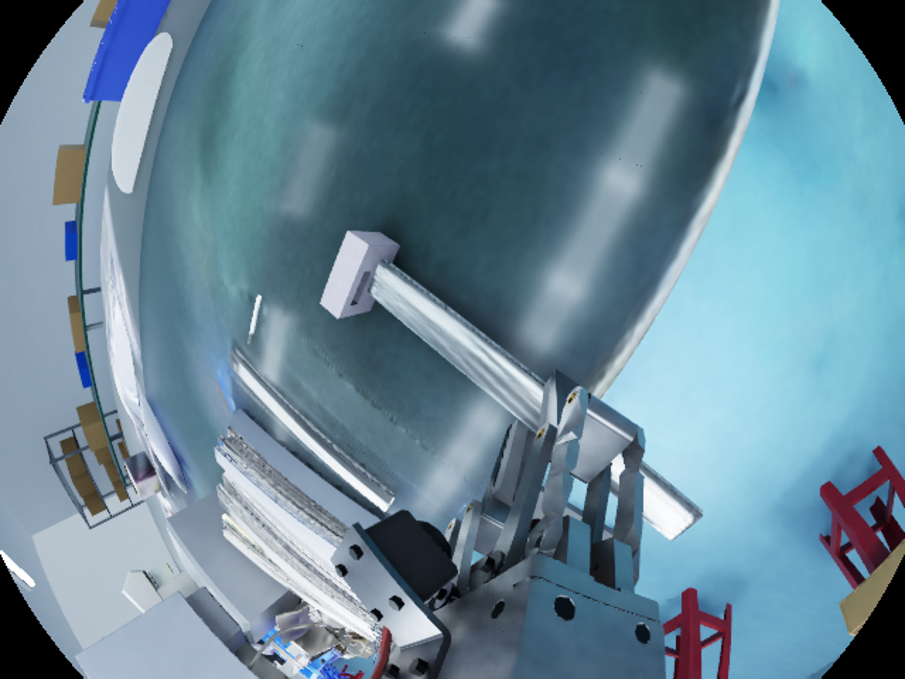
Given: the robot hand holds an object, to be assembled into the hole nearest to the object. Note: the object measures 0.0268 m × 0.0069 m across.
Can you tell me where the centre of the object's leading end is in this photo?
(376, 275)
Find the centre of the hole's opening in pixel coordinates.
(360, 288)
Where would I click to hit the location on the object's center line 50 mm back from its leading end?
(427, 316)
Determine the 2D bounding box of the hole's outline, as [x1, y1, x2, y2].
[350, 270, 371, 305]
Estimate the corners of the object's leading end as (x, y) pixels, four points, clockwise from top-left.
(381, 259), (387, 259), (372, 291), (366, 292)
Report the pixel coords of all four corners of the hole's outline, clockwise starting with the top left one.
(364, 271), (371, 270), (357, 304), (350, 305)
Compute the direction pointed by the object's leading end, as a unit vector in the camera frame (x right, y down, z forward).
[-0.74, -0.60, 0.30]
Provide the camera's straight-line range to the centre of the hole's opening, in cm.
24.4 cm
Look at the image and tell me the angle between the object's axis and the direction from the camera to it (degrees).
56°
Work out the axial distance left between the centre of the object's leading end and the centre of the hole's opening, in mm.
2.6 mm
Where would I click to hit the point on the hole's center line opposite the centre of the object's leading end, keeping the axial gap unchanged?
(363, 290)
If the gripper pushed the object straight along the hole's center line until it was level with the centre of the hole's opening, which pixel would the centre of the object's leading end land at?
(374, 273)
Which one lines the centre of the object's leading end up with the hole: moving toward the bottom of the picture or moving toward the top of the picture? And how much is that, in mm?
down, 13.8 mm
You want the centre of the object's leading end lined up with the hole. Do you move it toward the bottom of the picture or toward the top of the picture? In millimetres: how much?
down, 13.8 mm
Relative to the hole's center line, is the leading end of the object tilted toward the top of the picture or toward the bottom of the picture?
up
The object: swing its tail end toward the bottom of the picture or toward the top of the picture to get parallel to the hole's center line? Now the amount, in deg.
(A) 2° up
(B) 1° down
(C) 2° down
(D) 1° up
A
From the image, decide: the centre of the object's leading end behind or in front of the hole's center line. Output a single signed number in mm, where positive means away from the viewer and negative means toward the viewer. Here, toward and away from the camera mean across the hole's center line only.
2.6
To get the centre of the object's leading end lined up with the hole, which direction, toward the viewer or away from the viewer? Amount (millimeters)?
toward, 2.6 mm
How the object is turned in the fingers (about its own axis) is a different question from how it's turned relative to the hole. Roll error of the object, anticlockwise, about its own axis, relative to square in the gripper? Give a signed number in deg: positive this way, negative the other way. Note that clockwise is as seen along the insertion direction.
-1
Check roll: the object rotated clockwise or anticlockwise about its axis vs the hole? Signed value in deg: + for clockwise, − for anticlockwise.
0
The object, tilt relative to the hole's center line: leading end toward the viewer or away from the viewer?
away
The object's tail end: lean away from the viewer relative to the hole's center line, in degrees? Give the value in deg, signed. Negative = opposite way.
-4
